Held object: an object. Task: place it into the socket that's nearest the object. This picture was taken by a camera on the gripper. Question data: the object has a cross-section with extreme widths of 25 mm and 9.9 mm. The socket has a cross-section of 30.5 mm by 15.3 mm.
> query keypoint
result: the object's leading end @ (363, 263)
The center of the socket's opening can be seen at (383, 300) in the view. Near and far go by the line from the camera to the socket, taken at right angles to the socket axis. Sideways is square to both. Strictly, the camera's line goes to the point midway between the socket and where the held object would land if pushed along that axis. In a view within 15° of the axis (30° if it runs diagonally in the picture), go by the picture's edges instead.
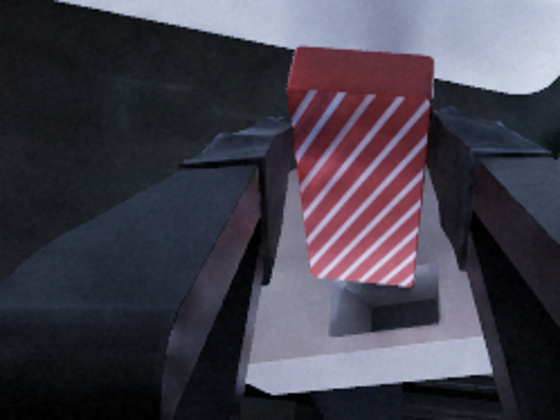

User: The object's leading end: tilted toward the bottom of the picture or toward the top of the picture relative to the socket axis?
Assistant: Down
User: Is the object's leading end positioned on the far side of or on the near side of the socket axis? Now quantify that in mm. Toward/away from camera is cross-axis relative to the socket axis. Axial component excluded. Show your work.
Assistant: Leading end at (363, 263), socket at (383, 300)
Gap along the axis ≈ 10.4 mm
Pushed straight in, it lands at (382, 278)
Its miss has a component of 12.8 px to the far side
Scale that way ≈ 3.36 px/mm
Offset = 12.8 / 3.36 = 3.8 mm
Answer: Far side, 3.8 mm
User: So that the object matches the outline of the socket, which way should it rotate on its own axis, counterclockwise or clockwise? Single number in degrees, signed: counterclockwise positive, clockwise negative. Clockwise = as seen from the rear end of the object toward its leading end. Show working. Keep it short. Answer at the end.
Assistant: Across its leading end, its midline runs from (313, 258) to (414, 269)
Matched to the socket, that would run from (313, 261) to (414, 266)
So it's rolled about 3° clockwise
Answer: 3
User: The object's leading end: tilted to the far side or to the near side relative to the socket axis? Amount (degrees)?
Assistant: Far side, 20°
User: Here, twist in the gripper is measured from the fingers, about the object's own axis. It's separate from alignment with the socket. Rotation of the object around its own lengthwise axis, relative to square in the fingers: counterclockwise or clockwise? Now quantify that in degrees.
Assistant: Clockwise, 7°
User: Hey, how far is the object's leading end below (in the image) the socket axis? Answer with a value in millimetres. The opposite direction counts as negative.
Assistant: -4.2
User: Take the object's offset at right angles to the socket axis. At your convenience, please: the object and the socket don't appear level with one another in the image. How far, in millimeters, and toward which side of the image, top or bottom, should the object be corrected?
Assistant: Toward the bottom, 4.2 mm
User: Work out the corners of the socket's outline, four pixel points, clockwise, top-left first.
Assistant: (332, 279), (438, 262), (440, 323), (328, 338)
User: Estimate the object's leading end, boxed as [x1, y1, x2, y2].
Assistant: [310, 240, 415, 288]
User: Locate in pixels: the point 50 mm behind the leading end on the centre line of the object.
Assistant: (362, 153)
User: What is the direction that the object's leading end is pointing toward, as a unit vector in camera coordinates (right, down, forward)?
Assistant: [0.02, 0.64, 0.77]
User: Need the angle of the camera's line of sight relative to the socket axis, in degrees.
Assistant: 33°
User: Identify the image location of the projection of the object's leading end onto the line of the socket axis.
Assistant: (363, 286)
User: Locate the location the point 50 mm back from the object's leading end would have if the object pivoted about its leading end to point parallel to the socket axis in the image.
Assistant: (248, 174)
